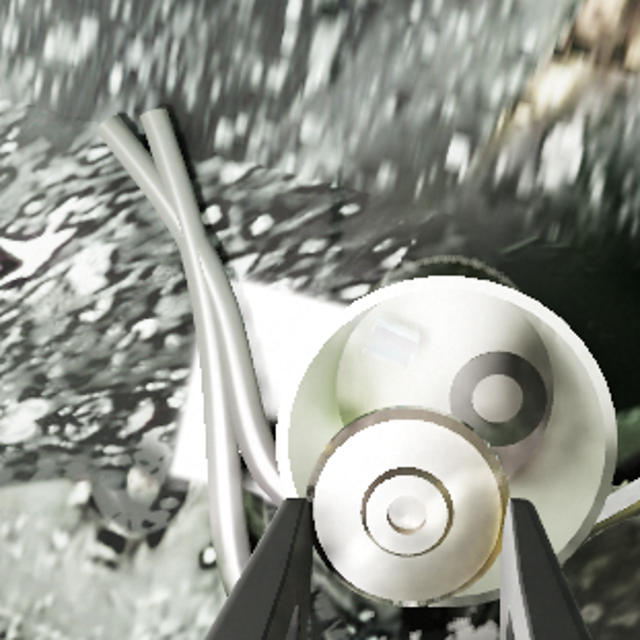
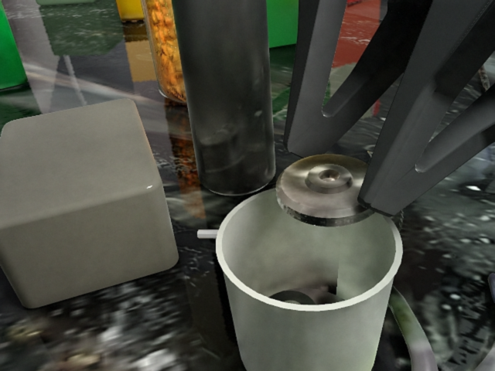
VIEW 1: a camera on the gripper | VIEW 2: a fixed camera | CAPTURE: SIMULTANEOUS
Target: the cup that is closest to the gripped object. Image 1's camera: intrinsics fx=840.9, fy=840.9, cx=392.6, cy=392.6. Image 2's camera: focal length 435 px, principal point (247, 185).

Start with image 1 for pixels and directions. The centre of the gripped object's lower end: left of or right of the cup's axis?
Left
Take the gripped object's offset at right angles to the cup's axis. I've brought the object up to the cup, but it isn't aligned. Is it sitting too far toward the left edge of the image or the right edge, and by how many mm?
The left edge, 5 mm
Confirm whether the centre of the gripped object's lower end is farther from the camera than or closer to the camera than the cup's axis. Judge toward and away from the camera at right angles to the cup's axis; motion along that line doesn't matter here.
Farther
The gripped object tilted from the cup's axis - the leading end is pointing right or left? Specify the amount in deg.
0 deg
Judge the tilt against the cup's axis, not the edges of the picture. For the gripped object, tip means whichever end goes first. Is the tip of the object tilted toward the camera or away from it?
away
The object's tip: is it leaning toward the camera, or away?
away
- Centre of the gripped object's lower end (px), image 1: (408, 501)
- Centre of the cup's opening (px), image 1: (444, 448)
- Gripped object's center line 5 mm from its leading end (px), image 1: (407, 511)
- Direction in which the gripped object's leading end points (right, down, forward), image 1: [0.05, -0.16, 0.99]
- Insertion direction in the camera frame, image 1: [0.06, -0.19, 0.98]
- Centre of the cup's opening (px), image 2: (306, 236)
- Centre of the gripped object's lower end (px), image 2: (328, 194)
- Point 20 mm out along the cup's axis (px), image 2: (306, 187)
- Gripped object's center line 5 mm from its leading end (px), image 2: (328, 181)
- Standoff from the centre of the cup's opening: 19 mm
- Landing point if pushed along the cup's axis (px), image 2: (326, 241)
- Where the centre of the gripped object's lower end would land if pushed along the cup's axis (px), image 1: (412, 468)
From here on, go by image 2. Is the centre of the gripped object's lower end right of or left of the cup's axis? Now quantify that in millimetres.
Right, 7 mm
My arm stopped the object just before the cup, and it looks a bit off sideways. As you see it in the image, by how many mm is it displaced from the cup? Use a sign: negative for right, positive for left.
-7 mm
